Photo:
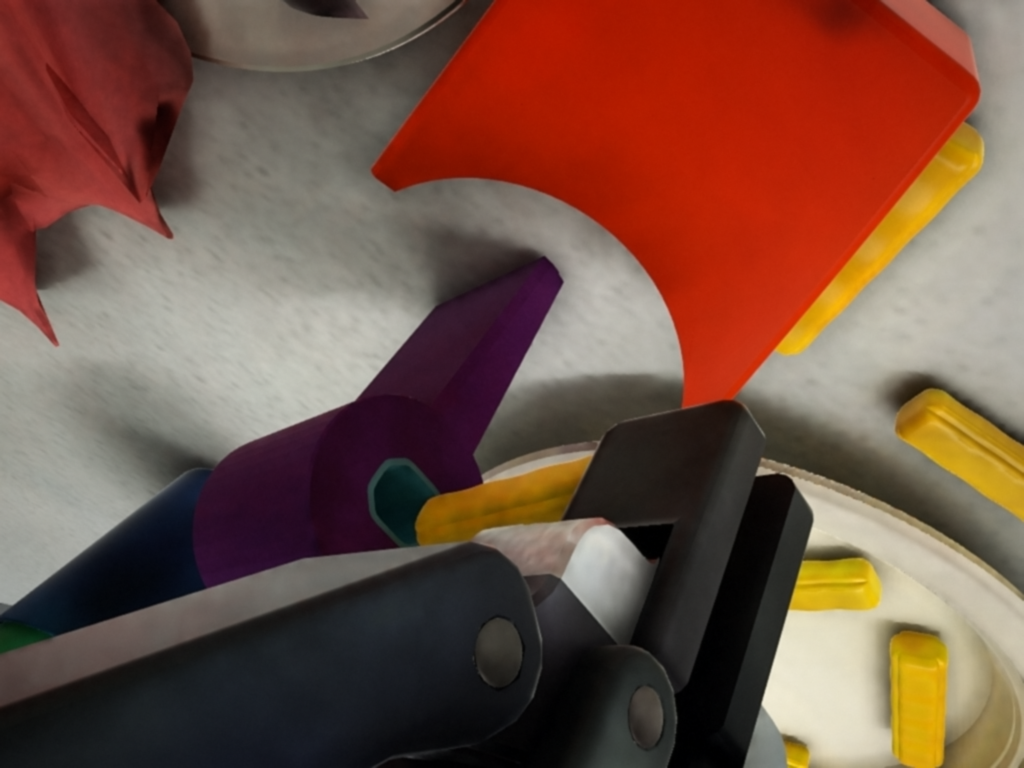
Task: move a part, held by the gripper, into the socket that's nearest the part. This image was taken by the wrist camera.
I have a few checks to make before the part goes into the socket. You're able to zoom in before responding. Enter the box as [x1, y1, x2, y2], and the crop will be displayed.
[330, 420, 640, 730]
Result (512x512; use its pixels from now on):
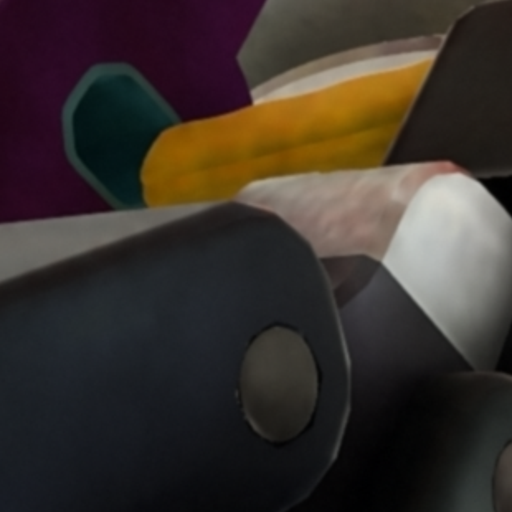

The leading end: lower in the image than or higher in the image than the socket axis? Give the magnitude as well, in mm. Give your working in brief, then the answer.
Leading end at (175, 193), socket at (126, 139)
Gap along the axis ≈ 5.9 mm
Pushed straight in, it lands at (138, 200)
Its miss has a component of 62.3 px toward the bottom of the picture
Scale that way ≈ 9.78 px/mm
Offset = 62.3 / 9.78 = 6.4 mm
Answer: lower, 6.4 mm

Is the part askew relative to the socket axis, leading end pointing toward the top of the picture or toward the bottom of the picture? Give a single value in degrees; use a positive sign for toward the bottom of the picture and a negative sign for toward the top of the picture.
1

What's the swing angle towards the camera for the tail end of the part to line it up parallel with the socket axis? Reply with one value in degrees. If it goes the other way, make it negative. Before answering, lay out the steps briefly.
If it were straight, the part would be seen about 42° from end-on
It's seen about 46° from end-on
Its tail end leans 46 - 42 = 4° further from the camera, so its leading end points nearer to the camera
Answer: 4

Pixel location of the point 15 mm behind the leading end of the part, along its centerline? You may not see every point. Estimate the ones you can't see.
(288, 166)

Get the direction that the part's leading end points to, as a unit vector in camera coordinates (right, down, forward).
[-0.76, 0.27, 0.59]

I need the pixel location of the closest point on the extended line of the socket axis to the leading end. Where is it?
(163, 130)

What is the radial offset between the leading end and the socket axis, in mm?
6.4 mm
